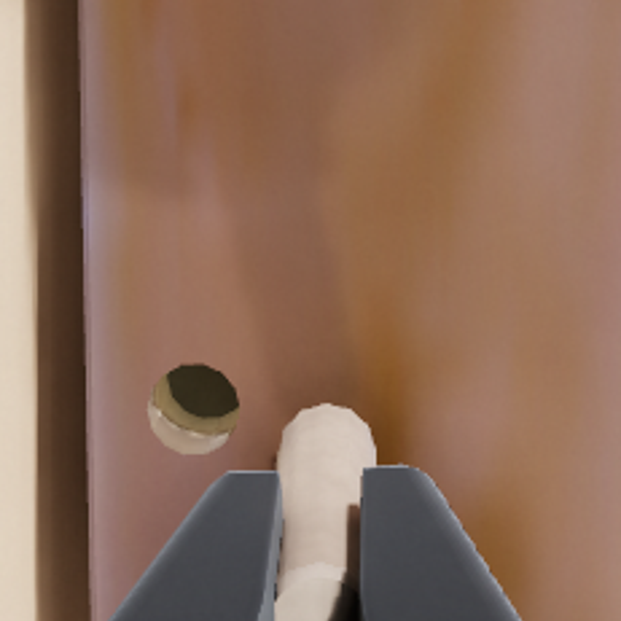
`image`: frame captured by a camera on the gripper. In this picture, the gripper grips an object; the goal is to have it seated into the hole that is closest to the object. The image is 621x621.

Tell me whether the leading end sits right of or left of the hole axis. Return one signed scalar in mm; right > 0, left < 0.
+8.0

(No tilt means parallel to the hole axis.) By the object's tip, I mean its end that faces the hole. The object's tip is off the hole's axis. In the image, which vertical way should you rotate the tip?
Down

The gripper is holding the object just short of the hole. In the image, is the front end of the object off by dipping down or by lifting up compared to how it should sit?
up

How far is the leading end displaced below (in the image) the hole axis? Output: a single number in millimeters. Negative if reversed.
+1.9

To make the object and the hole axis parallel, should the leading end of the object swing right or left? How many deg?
right, 1°

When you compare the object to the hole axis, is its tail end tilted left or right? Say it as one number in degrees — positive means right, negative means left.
+1
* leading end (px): [327, 448]
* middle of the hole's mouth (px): [193, 409]
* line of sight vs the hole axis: 11°

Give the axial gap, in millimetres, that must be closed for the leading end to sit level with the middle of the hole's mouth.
Can't tell exactly when looking along the axis: about 0 to 14 mm. A side view would help.
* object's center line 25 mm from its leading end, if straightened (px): [314, 546]
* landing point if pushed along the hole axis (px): [328, 439]
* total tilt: 5°
